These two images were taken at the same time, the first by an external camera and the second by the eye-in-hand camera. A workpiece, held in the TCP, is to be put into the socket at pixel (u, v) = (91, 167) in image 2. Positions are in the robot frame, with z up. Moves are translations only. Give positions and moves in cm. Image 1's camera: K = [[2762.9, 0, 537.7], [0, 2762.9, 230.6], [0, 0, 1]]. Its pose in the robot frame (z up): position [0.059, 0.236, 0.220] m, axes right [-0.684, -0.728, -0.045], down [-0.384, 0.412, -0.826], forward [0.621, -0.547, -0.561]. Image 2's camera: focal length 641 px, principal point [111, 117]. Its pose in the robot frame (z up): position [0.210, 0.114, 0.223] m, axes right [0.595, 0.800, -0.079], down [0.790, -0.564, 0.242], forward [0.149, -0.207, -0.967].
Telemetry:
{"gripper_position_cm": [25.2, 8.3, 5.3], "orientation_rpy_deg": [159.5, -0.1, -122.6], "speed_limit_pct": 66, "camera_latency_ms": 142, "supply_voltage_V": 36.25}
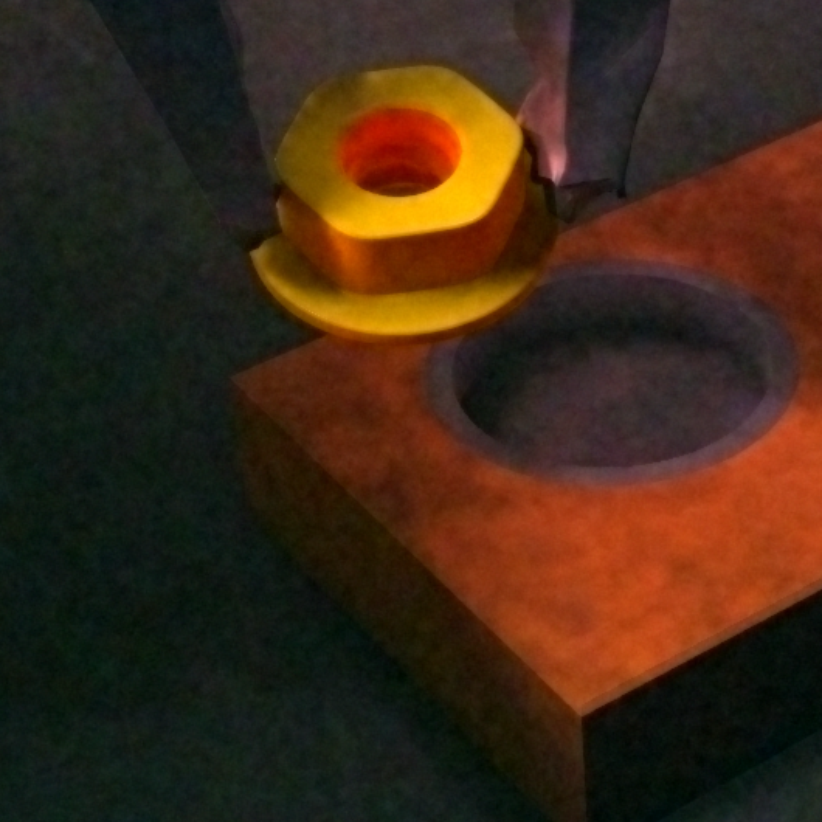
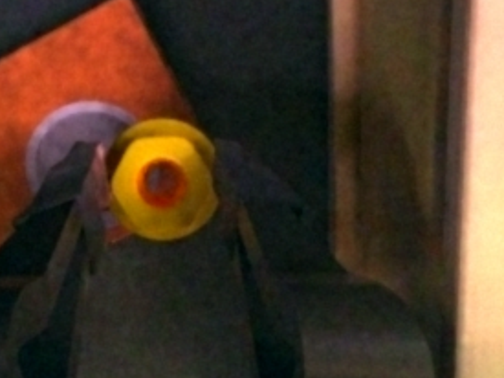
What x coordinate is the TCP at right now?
25.2

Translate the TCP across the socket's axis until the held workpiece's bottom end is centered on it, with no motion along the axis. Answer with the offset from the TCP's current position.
[-0.9, -2.2, 0.0]
